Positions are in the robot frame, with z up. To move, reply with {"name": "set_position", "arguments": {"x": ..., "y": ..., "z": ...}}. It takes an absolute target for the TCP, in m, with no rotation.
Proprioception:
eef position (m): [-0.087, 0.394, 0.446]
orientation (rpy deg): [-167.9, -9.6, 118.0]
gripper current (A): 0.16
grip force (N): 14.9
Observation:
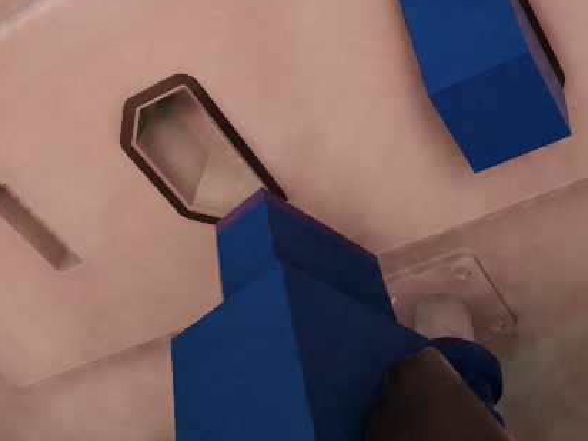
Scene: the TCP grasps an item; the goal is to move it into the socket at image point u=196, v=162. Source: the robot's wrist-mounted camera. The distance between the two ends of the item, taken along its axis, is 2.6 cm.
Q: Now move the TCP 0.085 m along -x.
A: {"name": "set_position", "arguments": {"x": -0.172, "y": 0.394, "z": 0.446}}
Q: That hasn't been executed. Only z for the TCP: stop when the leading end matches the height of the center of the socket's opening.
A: {"name": "set_position", "arguments": {"x": -0.087, "y": 0.394, "z": 0.427}}
